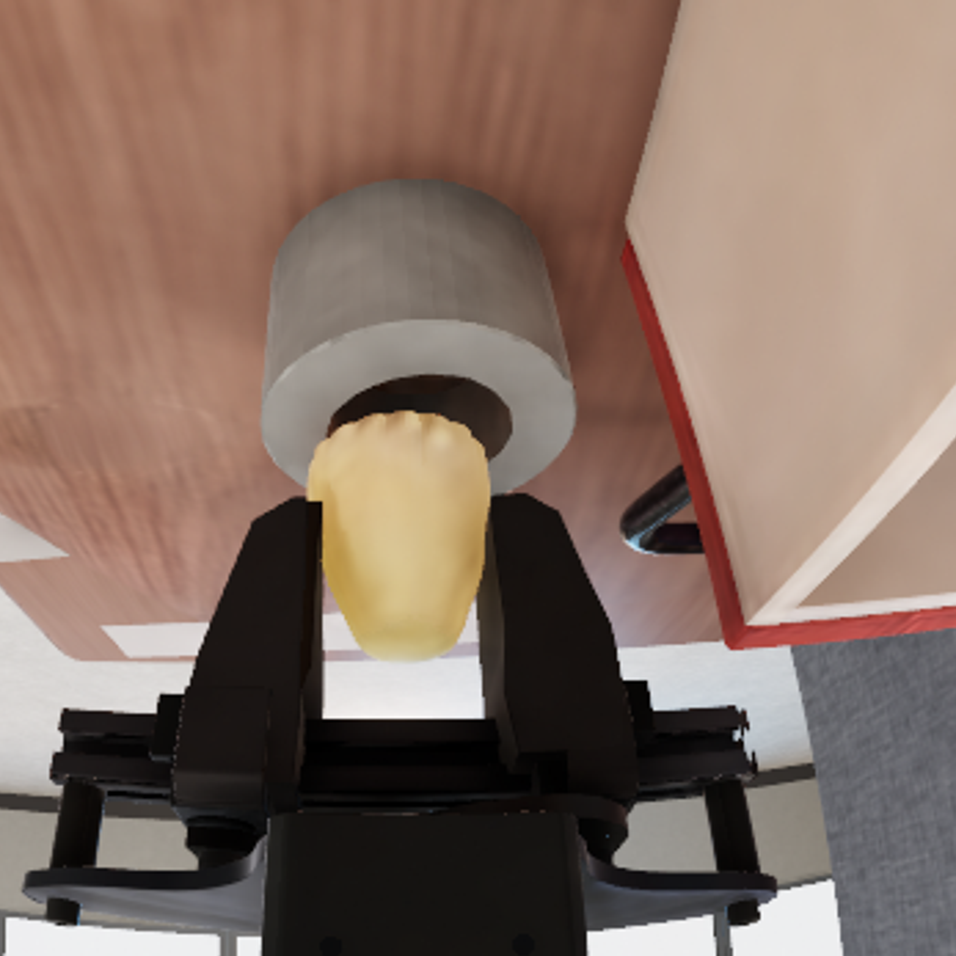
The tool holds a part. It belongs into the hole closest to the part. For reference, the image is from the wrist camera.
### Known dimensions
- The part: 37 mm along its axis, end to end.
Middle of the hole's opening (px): [420, 432]
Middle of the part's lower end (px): [398, 464]
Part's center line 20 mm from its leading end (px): [401, 559]
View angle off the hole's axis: 54°
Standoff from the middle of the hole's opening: 4 mm
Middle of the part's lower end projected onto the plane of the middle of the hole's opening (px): [397, 445]
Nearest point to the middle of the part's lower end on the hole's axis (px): [421, 451]
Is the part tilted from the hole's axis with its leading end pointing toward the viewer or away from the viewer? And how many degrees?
5° away
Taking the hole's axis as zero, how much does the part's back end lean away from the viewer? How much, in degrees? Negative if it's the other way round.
-5
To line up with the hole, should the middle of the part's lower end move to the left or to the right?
Right
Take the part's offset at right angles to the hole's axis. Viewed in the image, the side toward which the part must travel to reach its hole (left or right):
Right
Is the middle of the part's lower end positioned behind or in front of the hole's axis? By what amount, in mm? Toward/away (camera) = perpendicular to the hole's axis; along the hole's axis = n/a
4 mm behind
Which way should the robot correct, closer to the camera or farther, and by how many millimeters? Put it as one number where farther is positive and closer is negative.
-4 mm
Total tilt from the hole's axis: 5°
